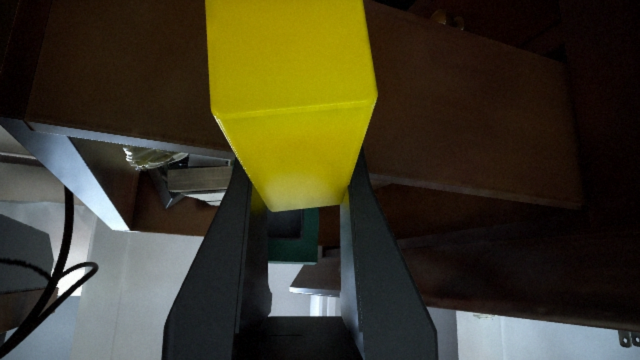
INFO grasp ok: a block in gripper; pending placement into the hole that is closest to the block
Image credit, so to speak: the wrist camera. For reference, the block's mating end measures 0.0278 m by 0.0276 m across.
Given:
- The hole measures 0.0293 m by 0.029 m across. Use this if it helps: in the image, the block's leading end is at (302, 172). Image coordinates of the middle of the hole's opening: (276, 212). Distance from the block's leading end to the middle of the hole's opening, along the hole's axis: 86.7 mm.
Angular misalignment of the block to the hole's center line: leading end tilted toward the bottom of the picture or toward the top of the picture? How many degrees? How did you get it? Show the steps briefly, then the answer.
Leading end at (302, 172)
50 mm back along its center line: (297, 116)
If it were straight, that would be at (309, 118)
The difference has a component of 1.0 px toward the top of the picture
At about 3.81 px/mm, that's 1.0 / 3.81 = 0.3 mm
Its tail end leans asin(0.3 / 50) = 0° that way
Answer: 0°
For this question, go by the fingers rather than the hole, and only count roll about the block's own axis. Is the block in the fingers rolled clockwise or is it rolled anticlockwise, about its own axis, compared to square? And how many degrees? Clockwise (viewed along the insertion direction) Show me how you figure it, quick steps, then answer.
Across its leading end, its midline runs from (265, 176) to (339, 167)
Square in the fingers, that would run from (264, 171) to (340, 172)
So it's rolled about 7° anticlockwise
Answer: Anticlockwise, 7°
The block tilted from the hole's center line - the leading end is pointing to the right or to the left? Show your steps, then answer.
Leading end at (302, 172)
50 mm back along its center line: (297, 116)
If it were straight, that would be at (309, 118)
The difference has a component of 11.7 px to the left
At about 4.09 px/mm, that's 11.7 / 4.09 = 2.9 mm
Its tail end leans asin(2.9 / 50) = 3° that way, so its leading end points to the right
Answer: Right
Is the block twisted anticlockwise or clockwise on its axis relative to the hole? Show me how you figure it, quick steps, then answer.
Across its leading end, its midline runs from (265, 176) to (339, 167)
Matched to the hole, that would run from (264, 170) to (340, 173)
So it's rolled about 8° anticlockwise
Answer: Anticlockwise
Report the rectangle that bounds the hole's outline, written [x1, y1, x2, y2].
[249, 186, 303, 238]
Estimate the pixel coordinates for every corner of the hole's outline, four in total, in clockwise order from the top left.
(253, 186), (303, 188), (301, 238), (249, 236)
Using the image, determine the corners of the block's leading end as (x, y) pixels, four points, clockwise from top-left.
(261, 140), (334, 132), (344, 204), (268, 213)
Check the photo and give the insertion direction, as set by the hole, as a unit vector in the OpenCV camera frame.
[-0.08, 0.24, 0.97]
